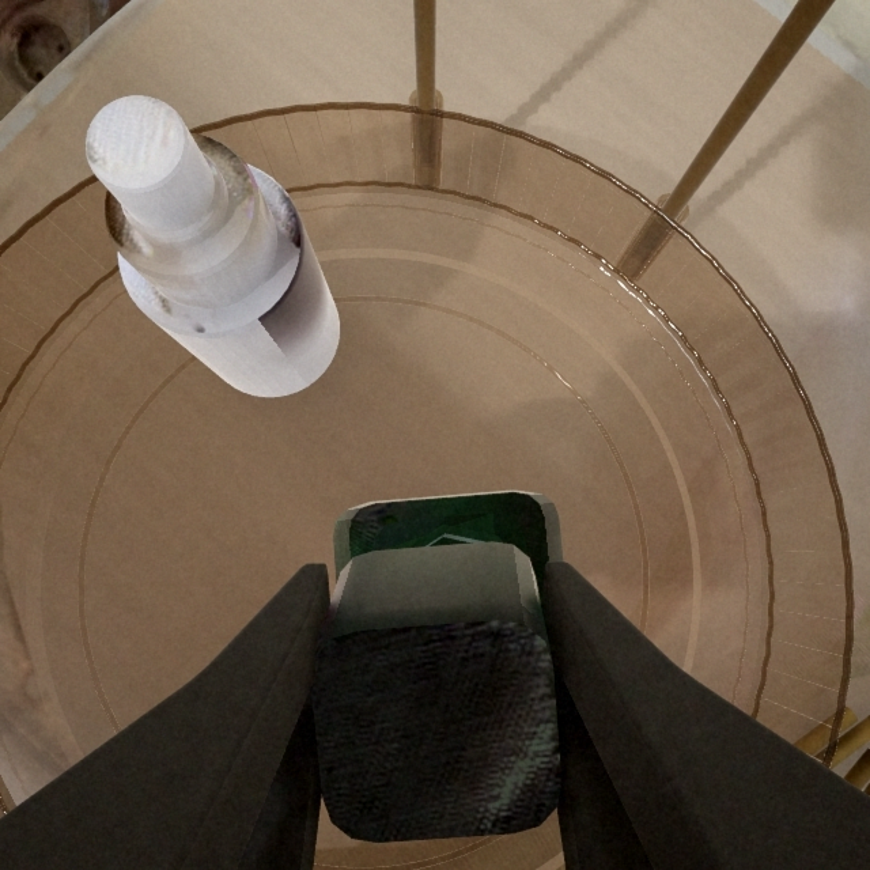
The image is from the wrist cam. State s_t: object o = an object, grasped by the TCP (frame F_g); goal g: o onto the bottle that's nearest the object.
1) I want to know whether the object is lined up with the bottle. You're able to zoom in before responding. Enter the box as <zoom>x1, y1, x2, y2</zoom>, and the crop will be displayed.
<zoom>250, 410, 660, 820</zoom>
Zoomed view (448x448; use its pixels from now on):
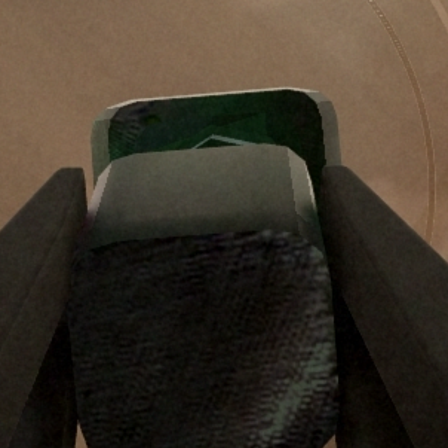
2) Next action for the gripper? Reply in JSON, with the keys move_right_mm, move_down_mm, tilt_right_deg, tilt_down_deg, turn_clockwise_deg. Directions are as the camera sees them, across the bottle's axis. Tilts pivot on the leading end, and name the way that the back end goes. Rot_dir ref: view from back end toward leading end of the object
{"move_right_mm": 2.7, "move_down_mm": -5.7, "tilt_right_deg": 1, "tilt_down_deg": -14, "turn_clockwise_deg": 0}
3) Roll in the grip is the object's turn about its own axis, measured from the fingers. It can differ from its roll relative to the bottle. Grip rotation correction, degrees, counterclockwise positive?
-5°
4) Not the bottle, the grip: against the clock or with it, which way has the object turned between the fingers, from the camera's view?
against
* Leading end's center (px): (208, 249)
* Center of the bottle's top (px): (226, 205)
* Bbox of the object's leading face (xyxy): [91, 140, 323, 355]
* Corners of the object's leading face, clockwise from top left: (91, 157), (308, 140), (323, 339), (111, 355)
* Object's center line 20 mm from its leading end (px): (205, 307)
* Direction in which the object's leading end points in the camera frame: [0.02, -0.11, 0.99]
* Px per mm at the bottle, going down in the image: 6.9
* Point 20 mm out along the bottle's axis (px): (230, 213)
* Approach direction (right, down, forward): [0.00, 0.14, 0.99]
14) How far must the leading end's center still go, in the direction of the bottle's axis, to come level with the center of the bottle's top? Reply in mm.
Unclear when looking along the axis: about 0 to 10 mm. A look from the side would help.
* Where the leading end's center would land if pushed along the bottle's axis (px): (207, 244)
